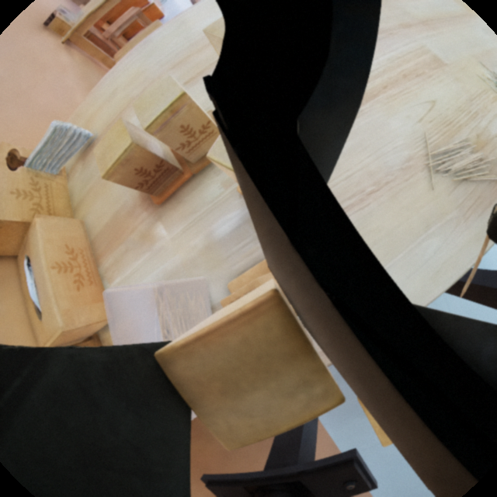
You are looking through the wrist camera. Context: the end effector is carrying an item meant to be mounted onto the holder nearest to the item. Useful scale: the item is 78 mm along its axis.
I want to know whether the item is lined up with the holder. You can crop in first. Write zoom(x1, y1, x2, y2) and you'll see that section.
zoom(120, 180, 380, 440)
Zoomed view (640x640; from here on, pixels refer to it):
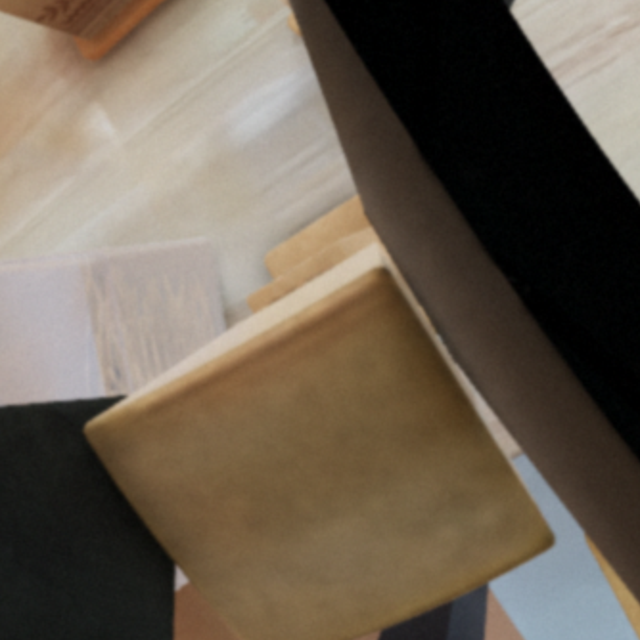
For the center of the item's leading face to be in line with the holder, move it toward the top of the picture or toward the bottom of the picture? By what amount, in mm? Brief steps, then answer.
Leading end at [349, 356], holder at [320, 321]
Gap along the axis ≈ 5.4 mm
Pushed straight on, it lands at [354, 350]
Its miss has a component of 26.9 px toward the bottom of the picture
Scale that way ≈ 3.68 px/mm
Offset = 26.9 / 3.68 = 7.3 mm
So: up, 7.3 mm
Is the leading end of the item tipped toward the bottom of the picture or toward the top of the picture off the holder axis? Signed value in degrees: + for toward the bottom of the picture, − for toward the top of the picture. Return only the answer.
5
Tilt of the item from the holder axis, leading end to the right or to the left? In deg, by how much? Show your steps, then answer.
Leading end at [349, 356]
50 mm back along its center line: [335, 427]
If it were straight, that would be at [277, 444]
The difference has a component of 56.7 px to the right
At about 5.93 px/mm, that's 56.7 / 5.93 = 9.6 mm
Its rear end leans asin(9.6 / 50) = 11° that way, so its leading end points to the left
So: left, 11 deg
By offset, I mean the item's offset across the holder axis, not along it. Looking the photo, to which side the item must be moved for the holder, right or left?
Left
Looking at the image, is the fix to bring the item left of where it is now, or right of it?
The fix is to bring it left.
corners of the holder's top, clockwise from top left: [242, 298], [338, 238], [403, 343], [302, 396]
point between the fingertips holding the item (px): [237, 316]
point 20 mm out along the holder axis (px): [294, 342]
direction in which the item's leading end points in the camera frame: [0.10, 0.10, 0.99]
